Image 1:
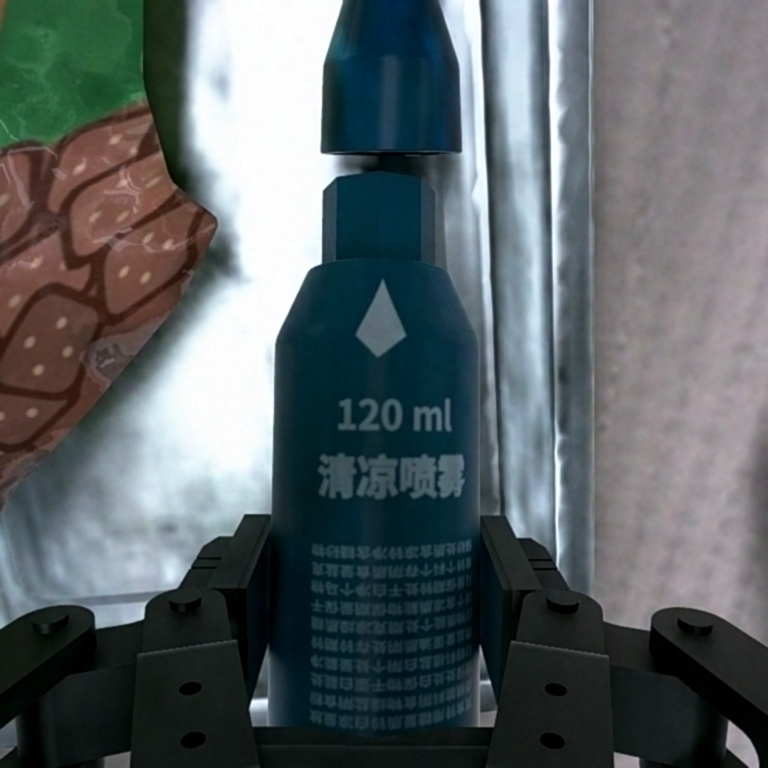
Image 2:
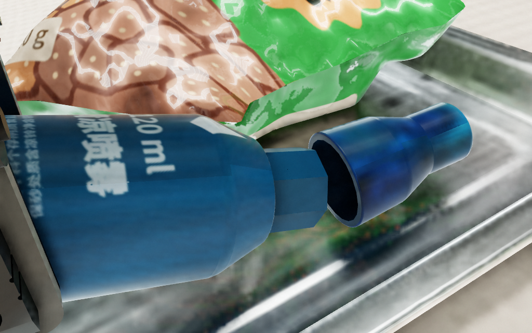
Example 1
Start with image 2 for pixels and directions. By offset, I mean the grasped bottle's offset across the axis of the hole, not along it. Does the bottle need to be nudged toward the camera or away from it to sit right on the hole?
Toward it
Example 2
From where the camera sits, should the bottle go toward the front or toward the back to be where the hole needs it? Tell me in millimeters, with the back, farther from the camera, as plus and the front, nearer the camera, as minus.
-2.1 mm
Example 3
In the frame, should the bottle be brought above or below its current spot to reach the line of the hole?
Below
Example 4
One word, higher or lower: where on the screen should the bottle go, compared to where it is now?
lower
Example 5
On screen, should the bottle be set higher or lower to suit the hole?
lower
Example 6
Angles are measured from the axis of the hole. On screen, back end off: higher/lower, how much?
Higher, 15°
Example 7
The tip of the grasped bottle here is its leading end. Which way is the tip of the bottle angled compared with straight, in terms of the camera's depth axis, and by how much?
Away from the camera, 13°
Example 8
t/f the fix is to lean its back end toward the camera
false
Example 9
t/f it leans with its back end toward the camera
true
